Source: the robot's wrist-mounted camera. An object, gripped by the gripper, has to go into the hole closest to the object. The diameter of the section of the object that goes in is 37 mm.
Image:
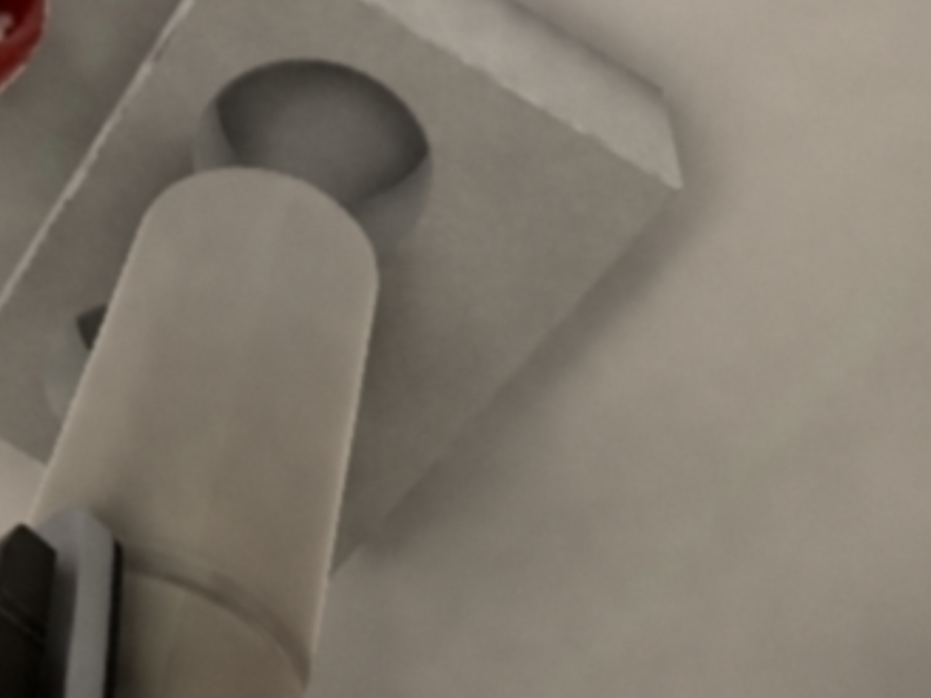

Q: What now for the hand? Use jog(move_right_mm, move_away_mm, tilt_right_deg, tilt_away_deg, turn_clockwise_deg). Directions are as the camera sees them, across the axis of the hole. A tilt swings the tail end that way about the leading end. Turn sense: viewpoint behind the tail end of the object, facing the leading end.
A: jog(4.2, -10.5, 0, -10, 0)
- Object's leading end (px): (258, 254)
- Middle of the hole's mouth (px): (310, 167)
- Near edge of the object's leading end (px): (281, 167)
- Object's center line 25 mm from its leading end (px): (224, 375)
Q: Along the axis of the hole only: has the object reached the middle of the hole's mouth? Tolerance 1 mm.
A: No
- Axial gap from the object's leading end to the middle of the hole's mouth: 11.6 mm
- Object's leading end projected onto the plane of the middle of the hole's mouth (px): (270, 214)
